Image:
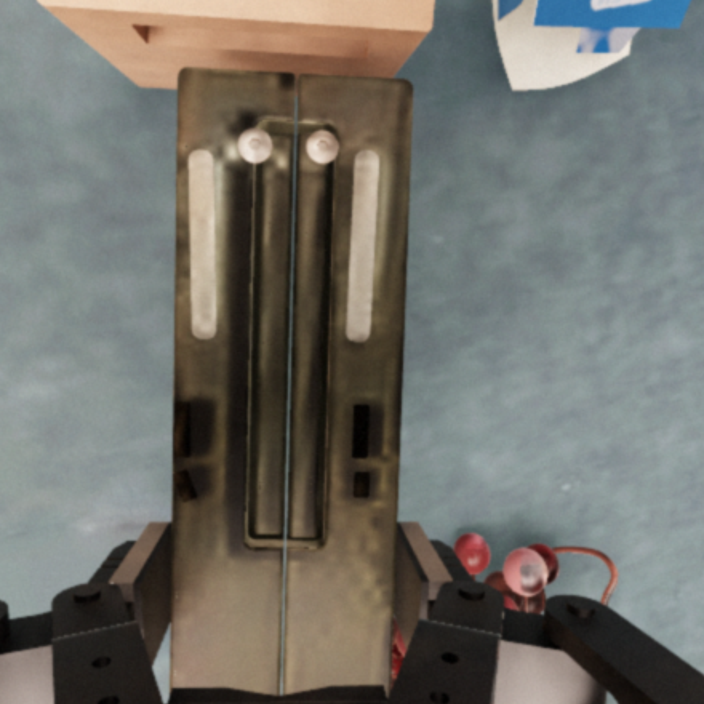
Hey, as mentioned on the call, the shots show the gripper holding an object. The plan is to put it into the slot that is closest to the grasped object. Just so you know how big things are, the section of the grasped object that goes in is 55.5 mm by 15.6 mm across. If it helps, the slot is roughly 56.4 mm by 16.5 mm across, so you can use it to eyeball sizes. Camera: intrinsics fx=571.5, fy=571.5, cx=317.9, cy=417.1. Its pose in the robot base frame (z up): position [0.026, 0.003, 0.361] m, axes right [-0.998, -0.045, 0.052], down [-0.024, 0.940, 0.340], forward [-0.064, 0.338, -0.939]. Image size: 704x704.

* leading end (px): (296, 88)
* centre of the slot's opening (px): (256, 42)
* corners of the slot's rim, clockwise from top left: (130, 24), (376, 40), (366, 58), (147, 44)
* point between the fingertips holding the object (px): (285, 560)
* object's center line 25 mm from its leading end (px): (294, 191)
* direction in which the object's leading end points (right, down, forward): [0.03, -1.00, -0.06]
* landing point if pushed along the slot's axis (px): (298, 42)
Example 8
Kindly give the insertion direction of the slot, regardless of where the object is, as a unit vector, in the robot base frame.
[0.00, -1.00, 0.00]
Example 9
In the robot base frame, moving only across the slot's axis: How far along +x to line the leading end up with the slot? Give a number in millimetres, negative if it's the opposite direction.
10
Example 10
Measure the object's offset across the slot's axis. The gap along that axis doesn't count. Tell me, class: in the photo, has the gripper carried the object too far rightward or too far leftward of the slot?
It has carried it too far rightward.
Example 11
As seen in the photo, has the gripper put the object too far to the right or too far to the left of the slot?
It has put it too far to the right.
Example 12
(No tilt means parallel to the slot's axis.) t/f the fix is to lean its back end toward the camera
false
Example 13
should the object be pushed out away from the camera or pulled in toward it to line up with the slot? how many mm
pushed out away from the camera, 3 mm
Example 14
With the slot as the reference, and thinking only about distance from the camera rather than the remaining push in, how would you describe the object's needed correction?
Further from the camera
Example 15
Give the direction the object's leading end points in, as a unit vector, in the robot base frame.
[0.00, -0.96, -0.28]
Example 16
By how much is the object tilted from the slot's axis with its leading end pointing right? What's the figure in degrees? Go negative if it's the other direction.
0.3
